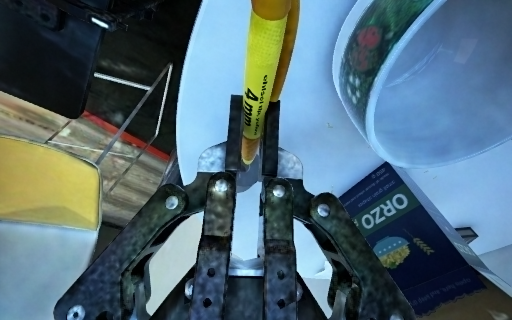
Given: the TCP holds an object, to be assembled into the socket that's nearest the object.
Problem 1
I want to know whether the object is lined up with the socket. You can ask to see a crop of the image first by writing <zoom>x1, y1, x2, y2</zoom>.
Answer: <zoom>190, 130, 290, 230</zoom>
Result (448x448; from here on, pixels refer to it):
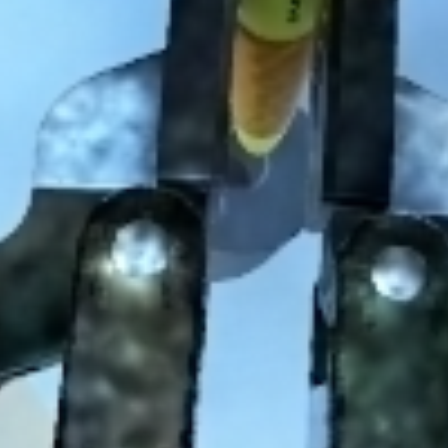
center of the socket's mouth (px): (235, 160)
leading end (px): (258, 142)
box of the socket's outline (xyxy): [206, 132, 264, 189]
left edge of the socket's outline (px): (206, 158)
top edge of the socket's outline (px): (236, 132)
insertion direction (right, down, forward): [-0.27, 0.33, 0.90]
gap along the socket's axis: 18.0 mm
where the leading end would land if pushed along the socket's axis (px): (235, 172)
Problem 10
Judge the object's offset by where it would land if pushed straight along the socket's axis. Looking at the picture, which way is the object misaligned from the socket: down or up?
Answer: Down
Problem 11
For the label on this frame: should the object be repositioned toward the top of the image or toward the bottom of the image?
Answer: Top
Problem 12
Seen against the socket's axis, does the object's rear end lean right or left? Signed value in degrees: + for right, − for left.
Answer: -11
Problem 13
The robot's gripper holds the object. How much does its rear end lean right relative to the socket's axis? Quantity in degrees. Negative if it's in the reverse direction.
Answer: -11
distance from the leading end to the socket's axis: 2.3 mm
